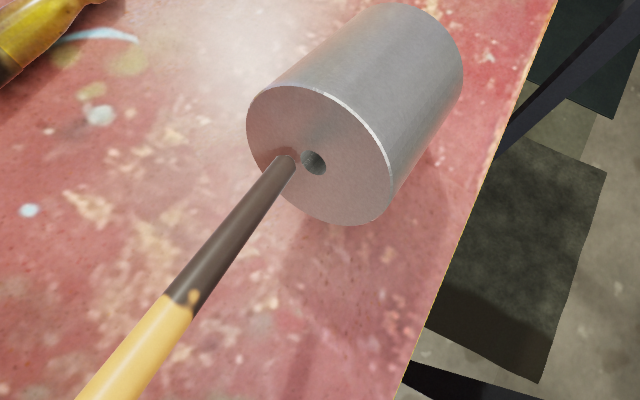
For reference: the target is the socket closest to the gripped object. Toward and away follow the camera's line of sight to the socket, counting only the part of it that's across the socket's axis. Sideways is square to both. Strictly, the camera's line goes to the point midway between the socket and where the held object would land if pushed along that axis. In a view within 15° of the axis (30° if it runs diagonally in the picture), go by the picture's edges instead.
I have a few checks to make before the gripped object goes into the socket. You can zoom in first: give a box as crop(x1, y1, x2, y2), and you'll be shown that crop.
crop(210, 90, 370, 250)
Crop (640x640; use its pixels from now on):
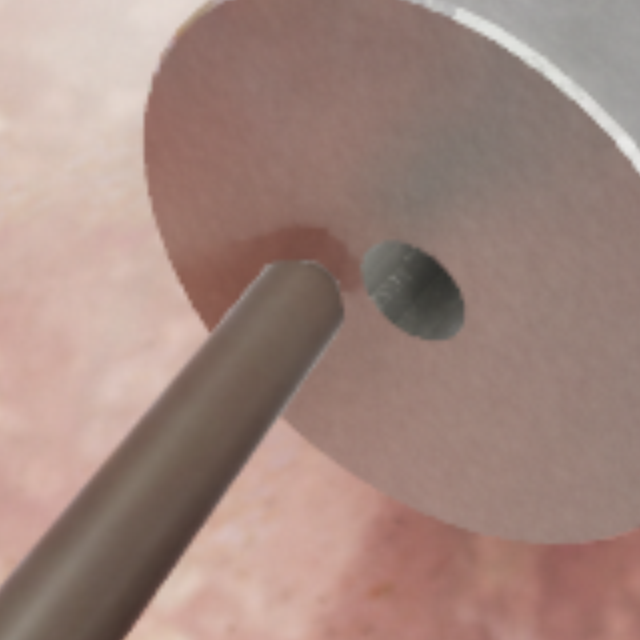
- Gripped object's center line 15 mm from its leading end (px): (209, 419)
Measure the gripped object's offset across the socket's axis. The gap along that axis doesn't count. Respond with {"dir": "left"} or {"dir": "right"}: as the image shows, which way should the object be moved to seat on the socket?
{"dir": "right"}
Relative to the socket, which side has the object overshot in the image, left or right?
Left
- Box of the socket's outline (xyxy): [361, 241, 465, 341]
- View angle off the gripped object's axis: 49°
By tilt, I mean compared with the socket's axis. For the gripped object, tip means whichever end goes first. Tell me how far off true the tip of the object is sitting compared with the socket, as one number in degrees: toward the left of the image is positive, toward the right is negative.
5°
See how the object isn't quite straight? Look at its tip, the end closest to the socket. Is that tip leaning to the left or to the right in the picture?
Left
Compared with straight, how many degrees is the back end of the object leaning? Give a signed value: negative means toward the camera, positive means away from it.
-5°
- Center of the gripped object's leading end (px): (314, 283)
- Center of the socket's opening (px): (412, 292)
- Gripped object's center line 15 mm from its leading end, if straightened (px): (186, 413)
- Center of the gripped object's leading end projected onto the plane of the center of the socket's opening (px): (348, 248)
